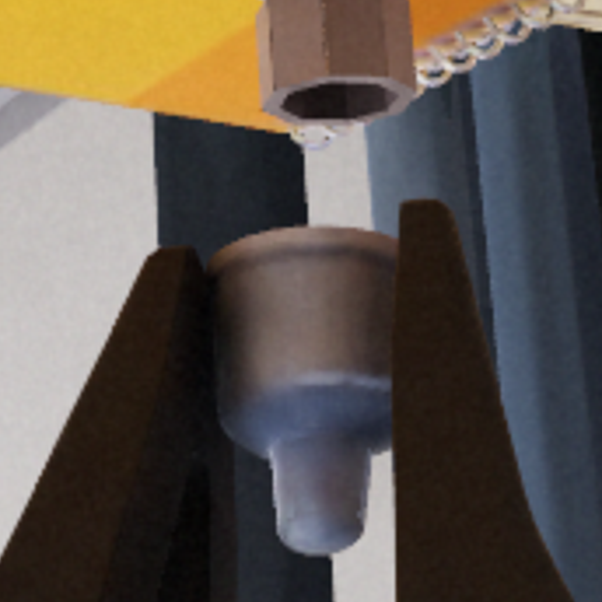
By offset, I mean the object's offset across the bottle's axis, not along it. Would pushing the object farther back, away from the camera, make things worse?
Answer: No

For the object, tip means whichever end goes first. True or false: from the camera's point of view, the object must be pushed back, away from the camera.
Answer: True

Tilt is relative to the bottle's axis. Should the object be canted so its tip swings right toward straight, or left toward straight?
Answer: Left

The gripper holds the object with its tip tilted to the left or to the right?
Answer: The tip is tilted to the right.

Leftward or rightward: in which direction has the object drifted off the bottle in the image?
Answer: Leftward

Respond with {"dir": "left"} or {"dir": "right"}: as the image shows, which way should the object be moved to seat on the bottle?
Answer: {"dir": "right"}

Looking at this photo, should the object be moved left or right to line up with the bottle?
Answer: It should be moved right.

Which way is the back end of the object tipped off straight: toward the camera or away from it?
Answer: The back end is tipped toward the camera.

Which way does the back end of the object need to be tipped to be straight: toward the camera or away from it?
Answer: The back end needs to be tipped away from the camera.

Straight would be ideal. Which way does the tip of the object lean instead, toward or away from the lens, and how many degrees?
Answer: Away from the lens, 12°
